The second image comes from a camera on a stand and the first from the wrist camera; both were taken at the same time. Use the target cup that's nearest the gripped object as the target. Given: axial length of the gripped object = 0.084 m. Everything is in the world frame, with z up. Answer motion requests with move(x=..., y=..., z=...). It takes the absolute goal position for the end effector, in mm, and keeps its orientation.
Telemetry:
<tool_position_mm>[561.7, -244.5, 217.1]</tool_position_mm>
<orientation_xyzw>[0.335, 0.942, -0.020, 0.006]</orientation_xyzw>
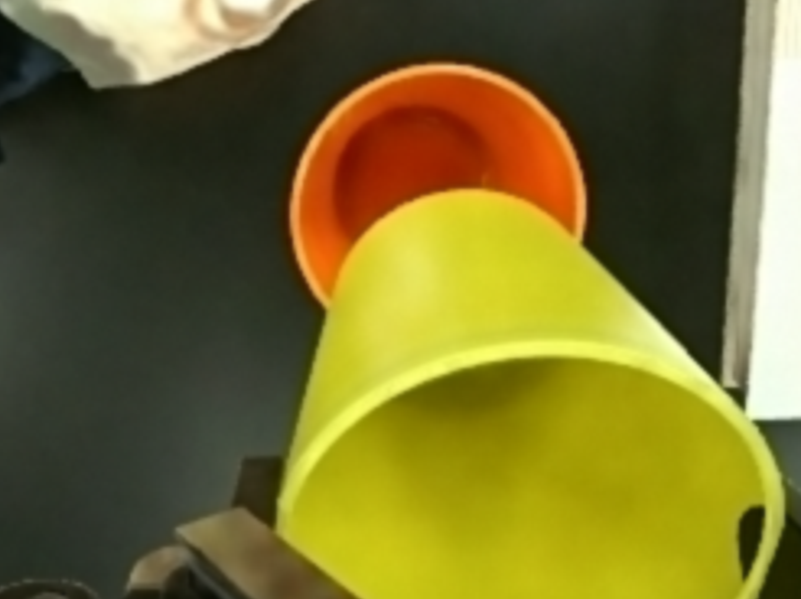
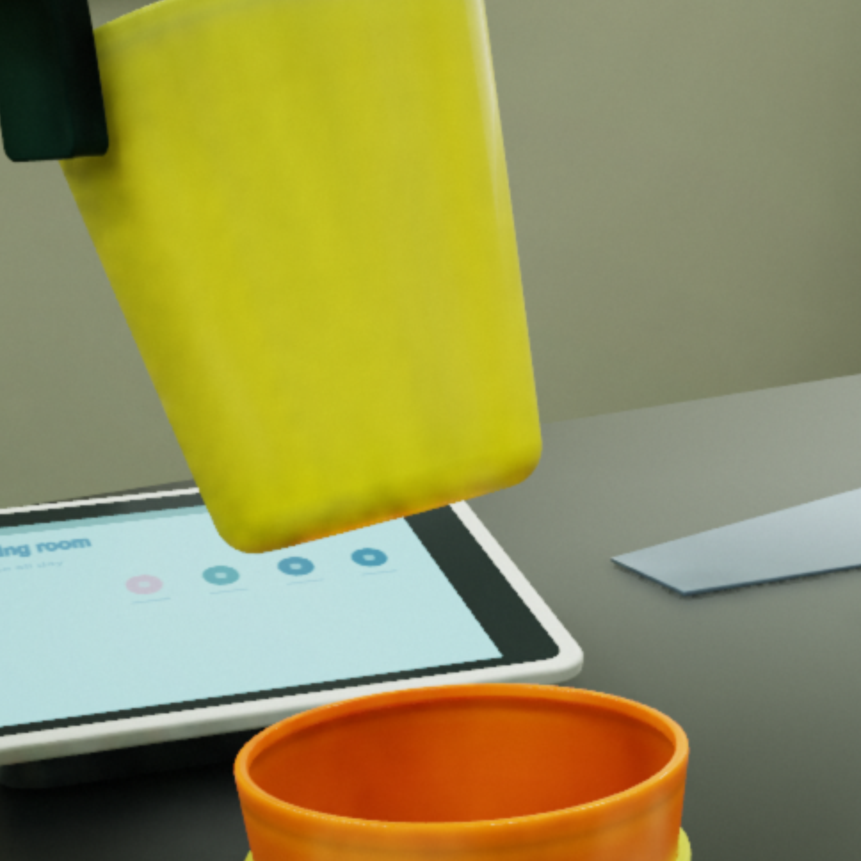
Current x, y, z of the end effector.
[561.7, -244.5, 217.1]
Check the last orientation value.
[0.335, 0.942, -0.020, 0.006]
